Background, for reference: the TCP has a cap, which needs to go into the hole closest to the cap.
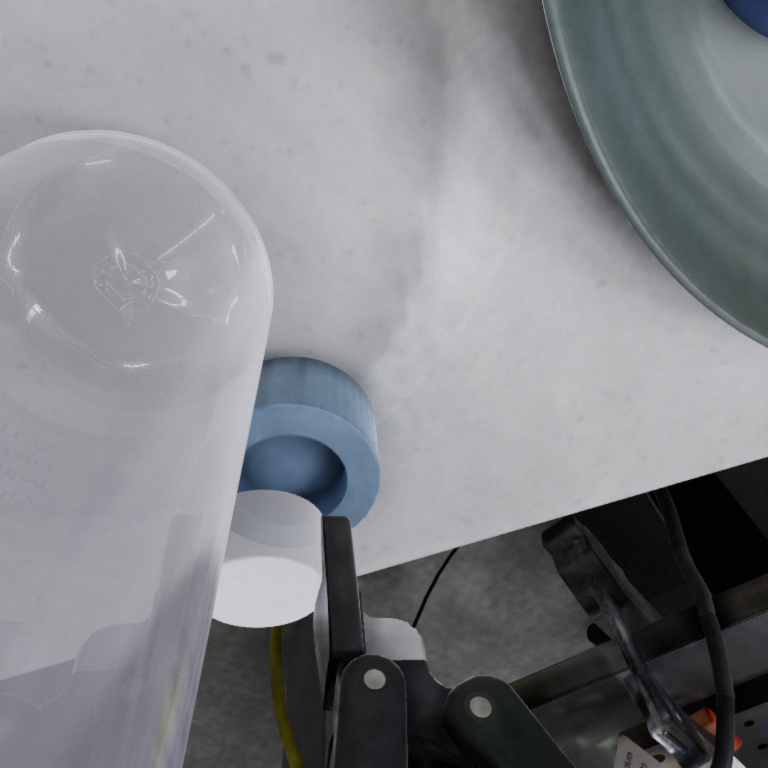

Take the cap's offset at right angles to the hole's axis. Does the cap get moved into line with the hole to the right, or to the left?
right
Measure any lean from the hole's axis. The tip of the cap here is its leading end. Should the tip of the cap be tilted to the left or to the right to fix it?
The tip should be tilted to the right.
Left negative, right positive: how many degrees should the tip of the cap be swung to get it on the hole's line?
4°
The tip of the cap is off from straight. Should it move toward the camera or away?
away
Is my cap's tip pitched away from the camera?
No.
